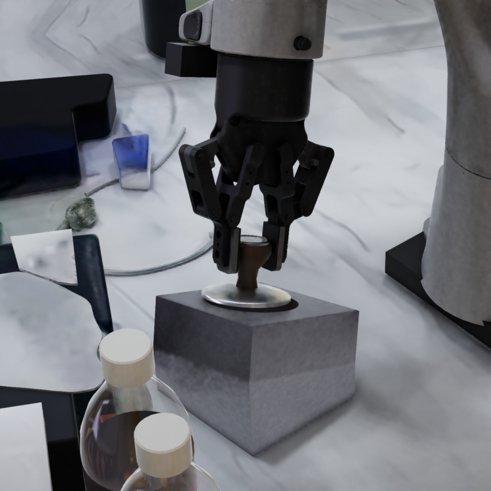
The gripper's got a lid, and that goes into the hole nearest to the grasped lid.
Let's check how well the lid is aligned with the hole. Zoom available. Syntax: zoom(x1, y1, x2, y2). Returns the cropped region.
zoom(180, 200, 350, 370)
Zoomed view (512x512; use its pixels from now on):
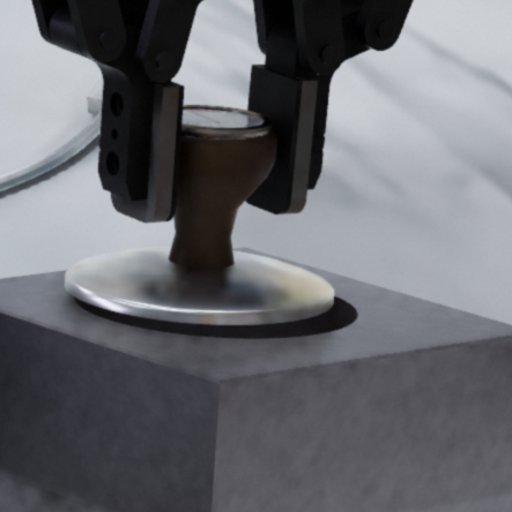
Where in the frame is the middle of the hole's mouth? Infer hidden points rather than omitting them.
[215, 304]
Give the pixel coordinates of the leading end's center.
[199, 292]
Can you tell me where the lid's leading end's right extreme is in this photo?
[333, 301]
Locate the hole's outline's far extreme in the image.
[217, 274]
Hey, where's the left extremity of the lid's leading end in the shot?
[64, 283]
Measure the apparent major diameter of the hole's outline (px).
285 px
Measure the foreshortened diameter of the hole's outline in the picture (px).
63 px
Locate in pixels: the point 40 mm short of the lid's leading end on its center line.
[209, 146]
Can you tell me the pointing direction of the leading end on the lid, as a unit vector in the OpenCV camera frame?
[-0.07, 0.98, 0.20]
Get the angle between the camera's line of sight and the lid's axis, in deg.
76.8 deg
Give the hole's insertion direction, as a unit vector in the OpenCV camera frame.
[-0.06, 0.98, 0.19]
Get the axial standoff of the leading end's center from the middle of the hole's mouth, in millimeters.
2.8 mm
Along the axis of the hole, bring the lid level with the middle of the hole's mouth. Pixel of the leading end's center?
[198, 302]
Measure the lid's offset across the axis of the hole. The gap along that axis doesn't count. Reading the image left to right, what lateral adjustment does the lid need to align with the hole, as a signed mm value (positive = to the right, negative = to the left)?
+4.7 mm
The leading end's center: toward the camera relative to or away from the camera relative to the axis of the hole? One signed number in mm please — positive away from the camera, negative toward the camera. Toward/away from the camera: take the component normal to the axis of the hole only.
1.8
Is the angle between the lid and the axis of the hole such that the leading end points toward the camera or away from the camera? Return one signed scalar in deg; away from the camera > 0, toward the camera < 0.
0.5
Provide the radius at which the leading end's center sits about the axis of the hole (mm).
5.0 mm
